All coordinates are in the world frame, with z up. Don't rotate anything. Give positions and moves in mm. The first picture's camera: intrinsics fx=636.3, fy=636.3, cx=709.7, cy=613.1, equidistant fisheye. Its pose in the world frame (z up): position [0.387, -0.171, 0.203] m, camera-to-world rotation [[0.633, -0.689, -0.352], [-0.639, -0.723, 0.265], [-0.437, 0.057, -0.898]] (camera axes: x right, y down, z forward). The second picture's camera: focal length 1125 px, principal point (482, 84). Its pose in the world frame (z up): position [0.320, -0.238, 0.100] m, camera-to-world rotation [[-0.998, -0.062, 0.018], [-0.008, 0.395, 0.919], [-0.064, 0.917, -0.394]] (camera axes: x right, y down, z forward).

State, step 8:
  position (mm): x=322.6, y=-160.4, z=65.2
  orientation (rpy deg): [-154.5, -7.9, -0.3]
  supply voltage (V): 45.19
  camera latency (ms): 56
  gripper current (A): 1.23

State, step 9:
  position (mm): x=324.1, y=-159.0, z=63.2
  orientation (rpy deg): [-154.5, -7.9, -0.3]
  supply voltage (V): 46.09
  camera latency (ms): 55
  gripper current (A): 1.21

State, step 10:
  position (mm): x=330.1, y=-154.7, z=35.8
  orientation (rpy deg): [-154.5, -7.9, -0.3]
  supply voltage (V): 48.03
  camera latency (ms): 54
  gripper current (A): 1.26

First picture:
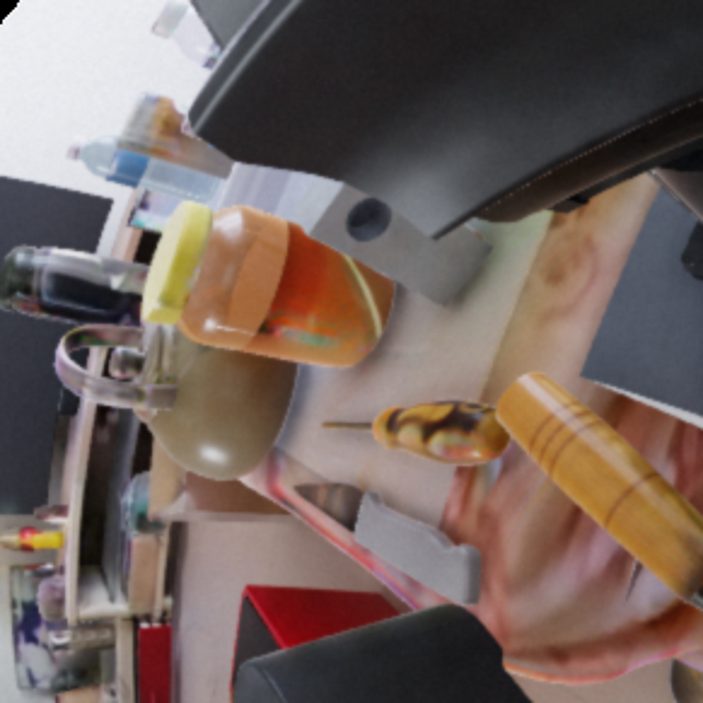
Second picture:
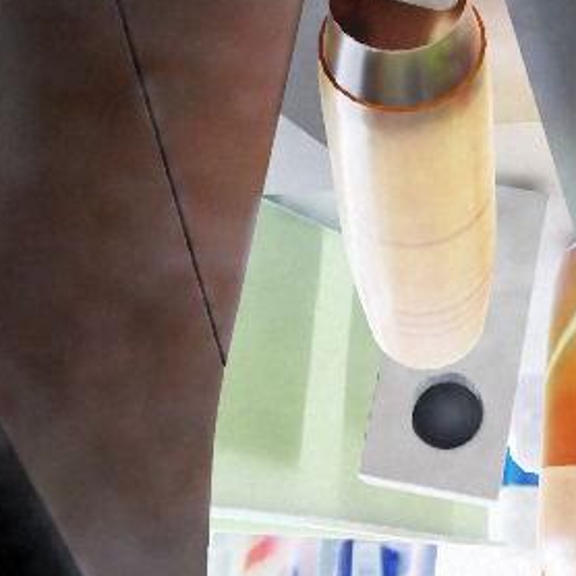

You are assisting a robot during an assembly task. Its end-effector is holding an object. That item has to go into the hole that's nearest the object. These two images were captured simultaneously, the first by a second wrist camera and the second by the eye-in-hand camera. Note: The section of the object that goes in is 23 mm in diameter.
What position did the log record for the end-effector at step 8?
x=322.6, y=-160.4, z=65.2

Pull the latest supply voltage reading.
48.03 V

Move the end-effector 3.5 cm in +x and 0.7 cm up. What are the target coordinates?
x=365.1, y=-154.7, z=42.8
